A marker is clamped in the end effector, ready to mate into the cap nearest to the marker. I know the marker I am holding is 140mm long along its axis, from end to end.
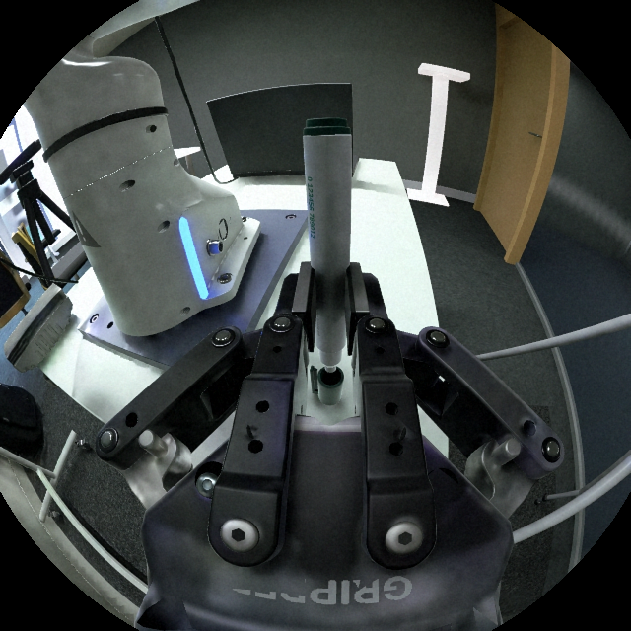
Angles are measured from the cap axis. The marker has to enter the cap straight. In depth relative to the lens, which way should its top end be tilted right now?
Toward the lens
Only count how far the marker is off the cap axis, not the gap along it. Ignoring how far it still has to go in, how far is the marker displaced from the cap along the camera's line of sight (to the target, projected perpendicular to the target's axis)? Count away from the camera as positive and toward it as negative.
+2.0 mm
